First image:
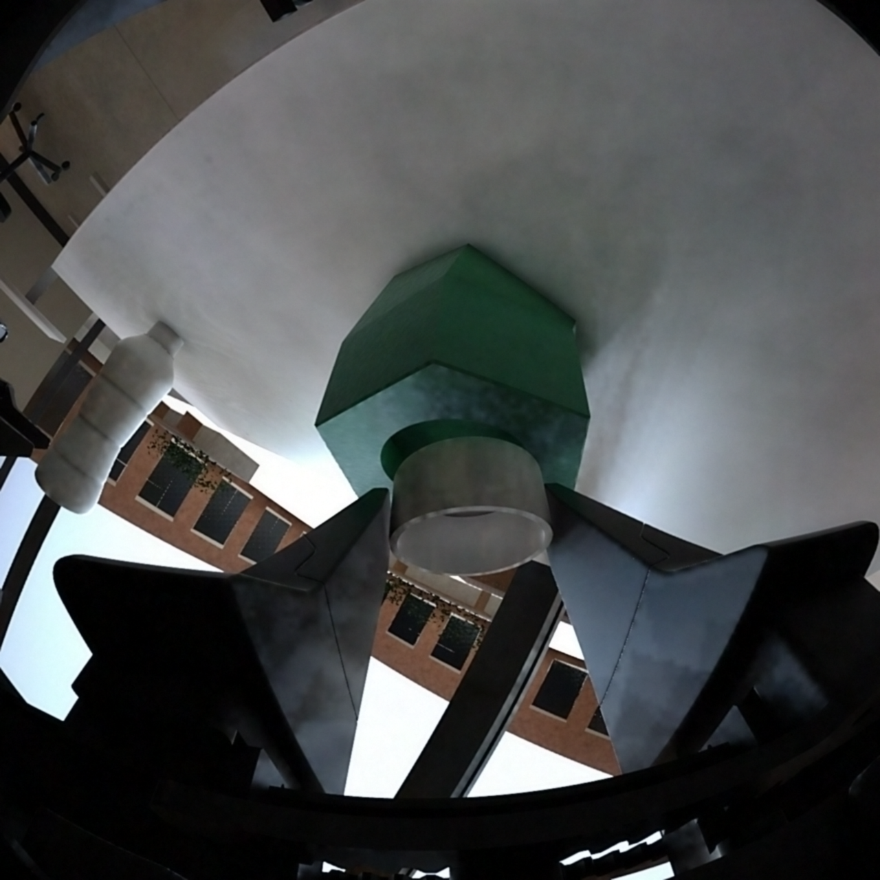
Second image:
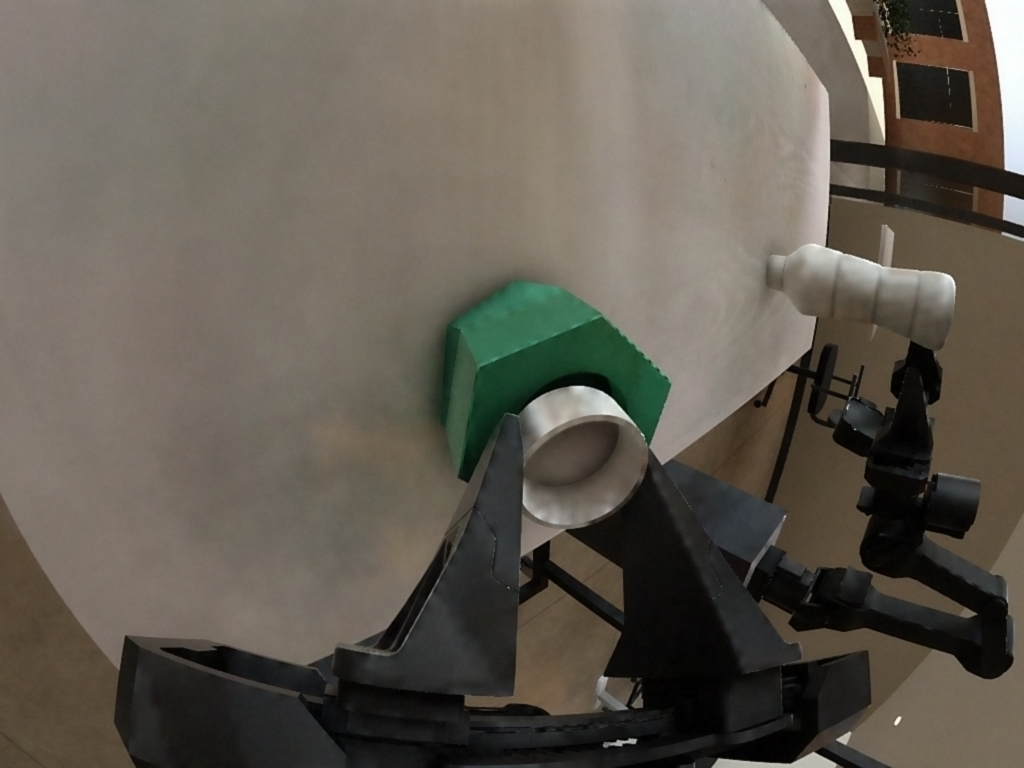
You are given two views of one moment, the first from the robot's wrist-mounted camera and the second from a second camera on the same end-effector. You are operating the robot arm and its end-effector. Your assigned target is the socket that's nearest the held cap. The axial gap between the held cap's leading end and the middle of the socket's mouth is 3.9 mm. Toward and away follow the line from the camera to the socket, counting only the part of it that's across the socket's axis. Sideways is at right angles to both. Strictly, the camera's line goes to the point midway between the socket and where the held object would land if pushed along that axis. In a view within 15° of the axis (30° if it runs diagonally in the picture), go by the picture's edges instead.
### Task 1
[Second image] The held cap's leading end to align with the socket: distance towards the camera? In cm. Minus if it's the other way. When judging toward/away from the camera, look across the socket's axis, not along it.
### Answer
-0.2

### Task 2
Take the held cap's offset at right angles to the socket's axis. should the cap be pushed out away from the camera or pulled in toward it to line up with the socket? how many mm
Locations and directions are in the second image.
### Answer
pushed out away from the camera, 2 mm

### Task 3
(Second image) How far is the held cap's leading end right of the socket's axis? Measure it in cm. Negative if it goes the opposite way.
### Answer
-0.3

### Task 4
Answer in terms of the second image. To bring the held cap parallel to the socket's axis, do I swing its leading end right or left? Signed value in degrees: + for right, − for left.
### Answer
-5

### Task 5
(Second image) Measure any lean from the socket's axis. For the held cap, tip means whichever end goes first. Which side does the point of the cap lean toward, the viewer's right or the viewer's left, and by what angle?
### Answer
The viewer's right, 5°
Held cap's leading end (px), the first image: (467, 478)
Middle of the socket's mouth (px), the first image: (455, 467)
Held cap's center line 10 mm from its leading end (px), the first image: (469, 512)
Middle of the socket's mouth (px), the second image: (570, 430)
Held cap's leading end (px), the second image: (564, 438)
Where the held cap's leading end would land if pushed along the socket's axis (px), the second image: (560, 432)
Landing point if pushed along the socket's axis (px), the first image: (468, 466)
